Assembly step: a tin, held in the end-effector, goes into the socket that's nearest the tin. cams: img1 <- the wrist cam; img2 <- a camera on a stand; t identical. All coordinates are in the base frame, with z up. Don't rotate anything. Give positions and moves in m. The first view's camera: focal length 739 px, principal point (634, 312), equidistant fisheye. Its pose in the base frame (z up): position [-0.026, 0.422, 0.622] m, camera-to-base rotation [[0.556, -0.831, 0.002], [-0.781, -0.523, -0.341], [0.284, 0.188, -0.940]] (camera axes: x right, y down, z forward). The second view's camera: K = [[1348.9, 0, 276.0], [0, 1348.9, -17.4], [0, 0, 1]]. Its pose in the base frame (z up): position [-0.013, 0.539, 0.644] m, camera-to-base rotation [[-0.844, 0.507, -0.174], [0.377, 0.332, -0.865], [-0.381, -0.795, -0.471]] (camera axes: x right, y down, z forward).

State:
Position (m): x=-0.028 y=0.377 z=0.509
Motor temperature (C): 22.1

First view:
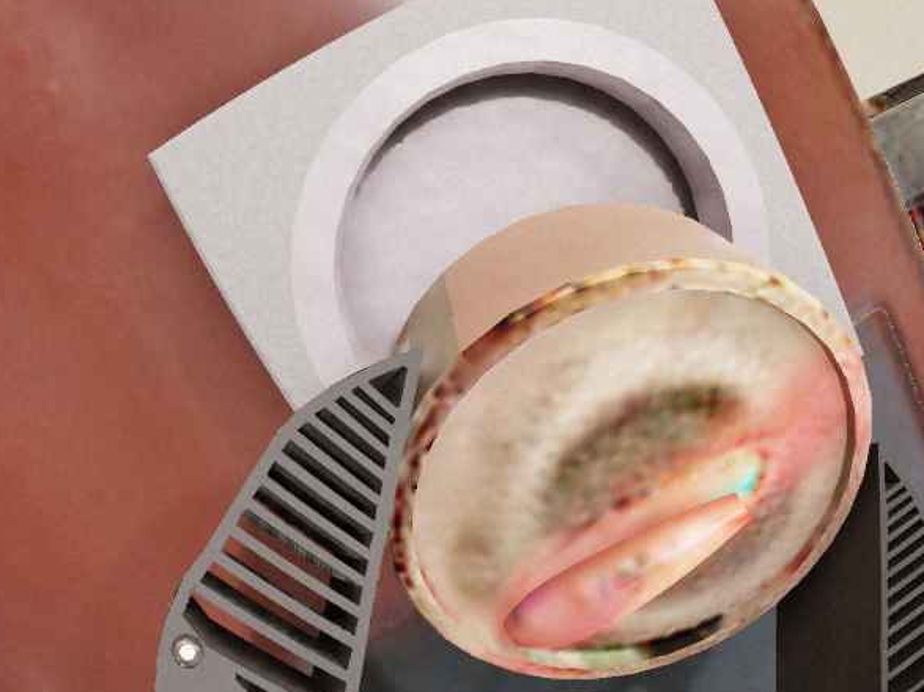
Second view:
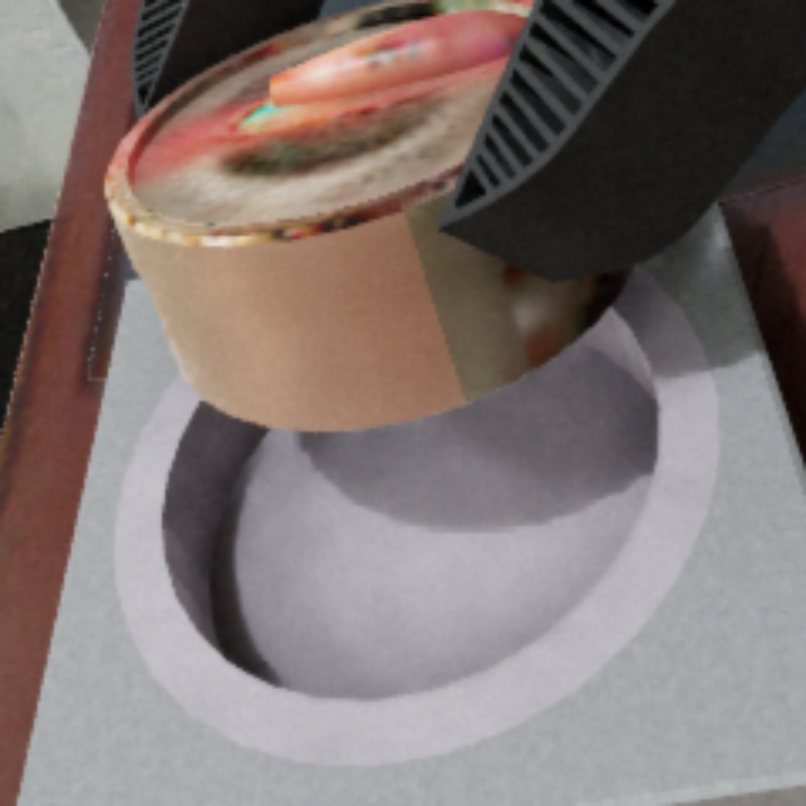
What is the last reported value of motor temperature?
22.1 C
